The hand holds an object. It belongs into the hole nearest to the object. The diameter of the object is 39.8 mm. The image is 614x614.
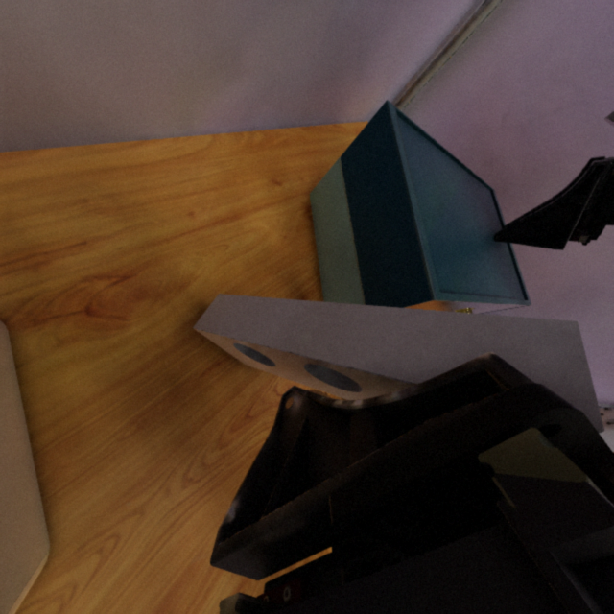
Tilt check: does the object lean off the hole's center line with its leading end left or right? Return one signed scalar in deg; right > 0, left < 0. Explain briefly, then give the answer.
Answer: Leading end at (325,393)
10 mm back along its center line: (318,407)
If it were straight, that would be at (320,409)
The difference has a component of 2.3 px left
At about 1.6 px/mm, that's 2.3 / 1.6 = 1.4 mm
Its tail end leans asin(1.4 / 10) = 8° that way, so its leading end points right
Answer: 8

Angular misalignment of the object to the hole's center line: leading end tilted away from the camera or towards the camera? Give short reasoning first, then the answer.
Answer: If it were straight, the object would be seen about 80° from end-on
It's seen about 85° from end-on
Its tail end leans 85 - 80 = 5° away from the camera, so its leading end points towards the camera
Answer: Towards
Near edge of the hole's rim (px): (334,370)
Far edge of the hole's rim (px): (329,384)
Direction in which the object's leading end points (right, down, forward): [0.52, -0.77, 0.37]

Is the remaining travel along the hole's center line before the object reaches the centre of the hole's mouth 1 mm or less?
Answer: No
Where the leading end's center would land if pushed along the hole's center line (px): (330,379)
